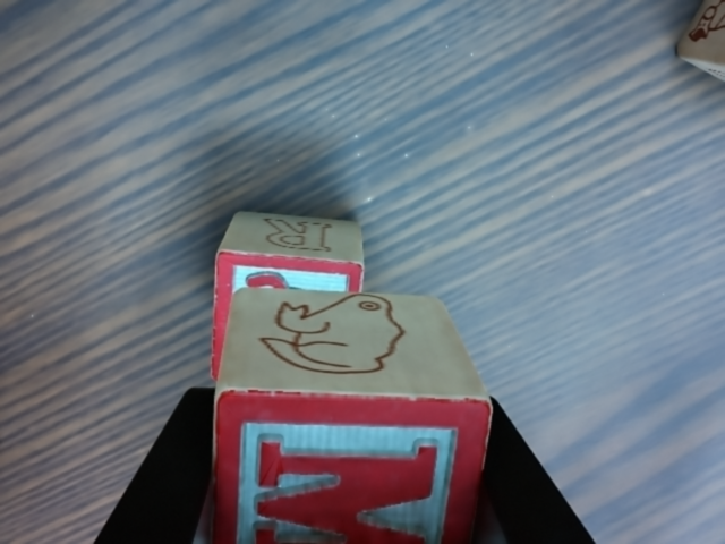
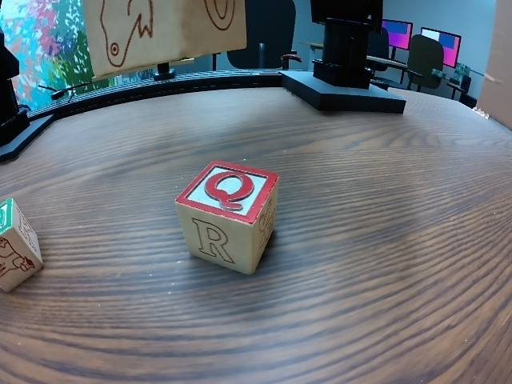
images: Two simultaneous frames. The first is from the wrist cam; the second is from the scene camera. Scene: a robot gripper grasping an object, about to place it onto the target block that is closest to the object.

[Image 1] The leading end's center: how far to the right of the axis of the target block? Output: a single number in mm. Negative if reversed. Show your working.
Leading end at (331,384), target block at (285,324)
Gap along the axis ≈ 46.3 mm
Pushed straight on, it lands at (334,276)
Its miss has a component of 43.5 px to the right
Scale that way ≈ 4.9 px/mm
Offset = 43.5 / 4.9 = 8.9 mm
Final answer: 8.9
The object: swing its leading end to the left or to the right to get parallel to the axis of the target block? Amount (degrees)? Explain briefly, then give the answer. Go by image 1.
Leading end at (331,384)
20 mm back along its center line: (340,462)
If it were straight, that would be at (330,461)
The difference has a component of 10.6 px to the right
At about 8.11 px/mm, that's 10.6 / 8.11 = 1.3 mm
Its tail end leans asin(1.3 / 20) = 4° that way, so its leading end points to the left
Final answer: Right, 4 degrees
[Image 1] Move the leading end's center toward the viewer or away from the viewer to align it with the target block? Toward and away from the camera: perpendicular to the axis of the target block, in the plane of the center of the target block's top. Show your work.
Image 1: leading end at (331,384), target block at (285,324)
Image 2: leading end at (172,58), target block at (229,186)
Let g be the gap along the axis, d the offset away from image 1's camera, and s the offset to the right in image 1
s ≈ 8.9 mm
In image 1 it looks 7.7 mm out along the axis: 0.41 g + 0.91 d - 0.06 s = 7.7
In image 2 it looks 33.4 mm out along the axis: 0.8 g + 0.53 d + 0.28 s = 33.4
Solving: g = 46.5 mm, d = -11.9 mm
Final answer: Away
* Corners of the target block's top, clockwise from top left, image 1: (214,248), (365,262), (351,394), (209,383)
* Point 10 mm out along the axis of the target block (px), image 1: (282,345)
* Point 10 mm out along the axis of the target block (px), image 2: (228,162)
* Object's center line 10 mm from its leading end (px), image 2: (168,21)
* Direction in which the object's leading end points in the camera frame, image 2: [0.04, 0.80, 0.60]
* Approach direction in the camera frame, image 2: [-0.02, 0.78, 0.62]
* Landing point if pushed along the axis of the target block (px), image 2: (191,199)
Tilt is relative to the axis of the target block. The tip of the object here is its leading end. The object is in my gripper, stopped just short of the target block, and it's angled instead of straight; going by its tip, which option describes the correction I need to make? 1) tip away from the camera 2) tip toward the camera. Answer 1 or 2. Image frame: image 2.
1
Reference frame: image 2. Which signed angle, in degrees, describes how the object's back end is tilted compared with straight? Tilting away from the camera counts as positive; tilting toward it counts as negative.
+2°
